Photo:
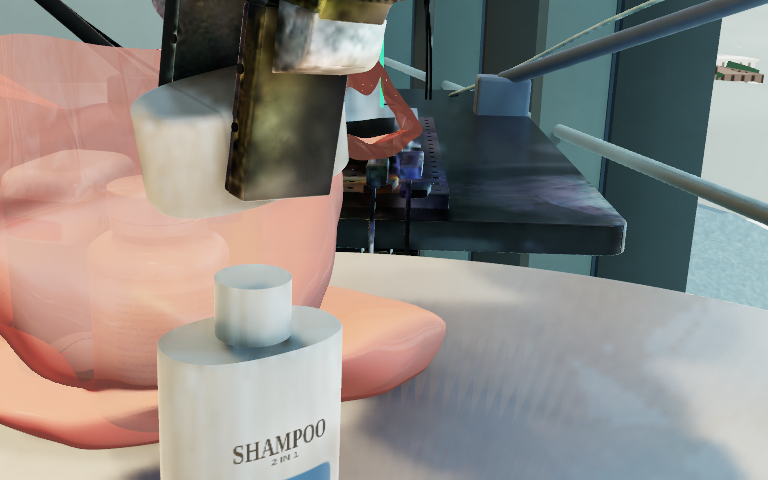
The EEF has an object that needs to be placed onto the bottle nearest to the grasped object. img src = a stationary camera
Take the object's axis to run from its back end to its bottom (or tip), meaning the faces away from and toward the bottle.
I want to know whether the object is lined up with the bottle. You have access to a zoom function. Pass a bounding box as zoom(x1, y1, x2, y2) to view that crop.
zoom(20, 80, 380, 440)
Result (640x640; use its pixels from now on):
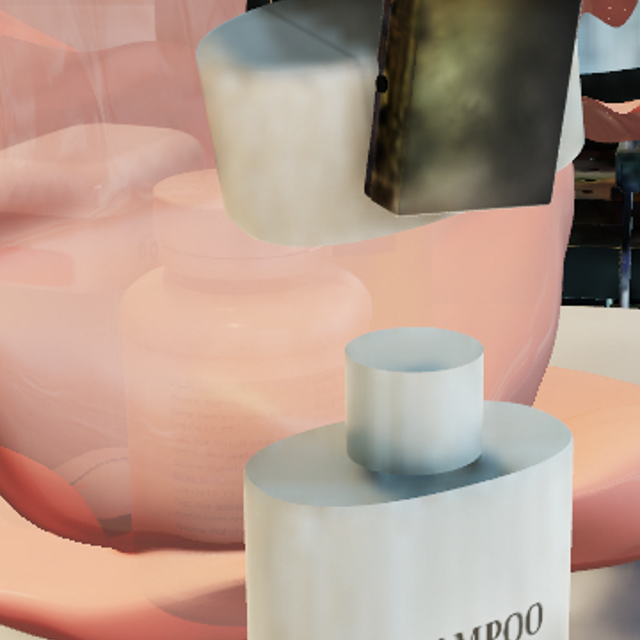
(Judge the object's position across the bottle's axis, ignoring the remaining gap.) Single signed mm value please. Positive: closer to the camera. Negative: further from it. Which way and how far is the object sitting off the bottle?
6.7
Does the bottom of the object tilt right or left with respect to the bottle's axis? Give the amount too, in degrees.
Right, 7°
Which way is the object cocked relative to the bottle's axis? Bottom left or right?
Right
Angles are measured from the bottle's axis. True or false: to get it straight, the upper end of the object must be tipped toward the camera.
False
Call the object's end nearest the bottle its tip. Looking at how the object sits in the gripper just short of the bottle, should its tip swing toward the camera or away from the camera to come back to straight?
Its tip should swing 12° toward the camera.
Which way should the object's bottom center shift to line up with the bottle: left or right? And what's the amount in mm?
Right, 0.6 mm
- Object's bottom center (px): [411, 171]
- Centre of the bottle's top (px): [414, 348]
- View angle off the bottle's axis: 70°
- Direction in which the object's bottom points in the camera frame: [0.04, 0.87, 0.49]
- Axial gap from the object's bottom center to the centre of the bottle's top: 25.3 mm
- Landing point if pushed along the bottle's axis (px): [410, 366]
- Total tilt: 14°
